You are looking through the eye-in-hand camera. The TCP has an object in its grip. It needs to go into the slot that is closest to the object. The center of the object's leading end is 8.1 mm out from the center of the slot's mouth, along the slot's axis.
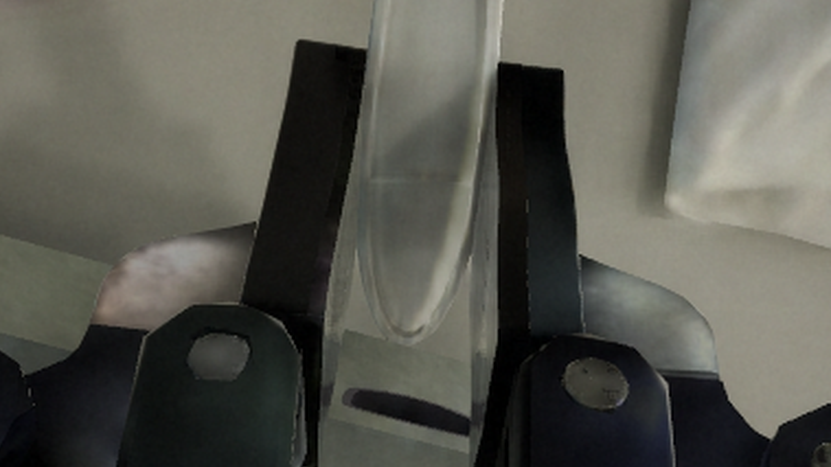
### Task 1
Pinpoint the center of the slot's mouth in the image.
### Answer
(412, 410)
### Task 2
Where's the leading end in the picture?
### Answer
(405, 340)
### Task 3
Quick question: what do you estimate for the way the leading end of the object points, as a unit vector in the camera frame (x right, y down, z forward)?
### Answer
[-0.10, 0.75, 0.65]
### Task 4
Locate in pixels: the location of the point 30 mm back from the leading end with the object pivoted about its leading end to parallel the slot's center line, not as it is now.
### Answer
(501, 124)
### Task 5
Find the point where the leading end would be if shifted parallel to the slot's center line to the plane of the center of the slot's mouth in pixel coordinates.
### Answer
(382, 390)
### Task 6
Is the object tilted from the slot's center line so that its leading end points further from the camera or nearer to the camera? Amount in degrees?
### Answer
Further, 5 degrees
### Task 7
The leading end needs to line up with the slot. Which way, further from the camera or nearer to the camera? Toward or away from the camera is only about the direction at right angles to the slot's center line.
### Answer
Nearer
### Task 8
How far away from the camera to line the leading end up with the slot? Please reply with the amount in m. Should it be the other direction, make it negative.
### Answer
-0.0011
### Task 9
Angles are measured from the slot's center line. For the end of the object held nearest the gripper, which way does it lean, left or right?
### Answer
left
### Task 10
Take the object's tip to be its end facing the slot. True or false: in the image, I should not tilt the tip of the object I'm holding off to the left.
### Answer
False
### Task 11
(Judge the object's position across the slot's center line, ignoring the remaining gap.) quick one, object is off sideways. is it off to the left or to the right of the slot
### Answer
to the left
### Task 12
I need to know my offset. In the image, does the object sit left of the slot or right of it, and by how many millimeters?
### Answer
Left of it, 4.2 mm
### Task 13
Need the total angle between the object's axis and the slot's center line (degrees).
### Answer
14 degrees
